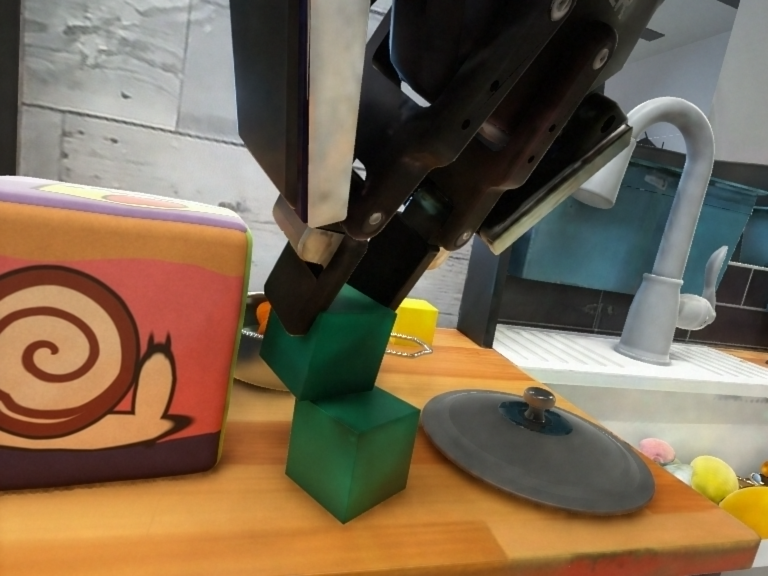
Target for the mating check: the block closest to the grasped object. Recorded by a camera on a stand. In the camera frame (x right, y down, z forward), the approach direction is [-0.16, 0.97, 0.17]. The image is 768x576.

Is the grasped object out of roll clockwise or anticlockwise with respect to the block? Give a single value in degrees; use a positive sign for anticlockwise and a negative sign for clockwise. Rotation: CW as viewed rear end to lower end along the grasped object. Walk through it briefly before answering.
Across its lower end, its midline runs from (276, 377) to (349, 369)
Matched to the block, that would run from (279, 380) to (346, 367)
So it's rolled about 7° clockwise
=> -7
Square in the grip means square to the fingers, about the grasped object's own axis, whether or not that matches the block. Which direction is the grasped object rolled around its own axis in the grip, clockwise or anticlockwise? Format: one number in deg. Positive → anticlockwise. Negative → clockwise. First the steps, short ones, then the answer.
Across its lower end, its midline runs from (276, 377) to (349, 369)
Square in the fingers, that would run from (279, 379) to (346, 367)
So it's rolled about 6° clockwise
=> -6
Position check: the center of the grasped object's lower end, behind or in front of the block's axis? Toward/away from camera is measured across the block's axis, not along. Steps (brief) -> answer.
Lower end at (315, 373), block at (359, 400)
Gap along the axis ≈ 3.1 mm
Pushed straight on, it lands at (314, 381)
Its miss has a component of 12.8 px away from the viewer
Scale that way ≈ 1.24 px/mm
Offset = 12.8 / 1.24 = 10.3 mm
=> behind
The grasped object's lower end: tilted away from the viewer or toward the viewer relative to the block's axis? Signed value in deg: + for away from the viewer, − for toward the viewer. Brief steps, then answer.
If it were straight, the grasped object would be seen about 68° from end-on
It's seen about 62° from end-on
Its rear end leans 68 - 62 = 6° toward the viewer, so its lower end points away from the viewer
=> 6
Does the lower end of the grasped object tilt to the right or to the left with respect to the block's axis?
left
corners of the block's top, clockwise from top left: (295, 392), (359, 376), (422, 409), (358, 433)
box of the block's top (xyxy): [295, 376, 422, 433]
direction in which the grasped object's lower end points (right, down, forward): [-0.29, 0.92, 0.25]
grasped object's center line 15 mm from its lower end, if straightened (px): (321, 331)
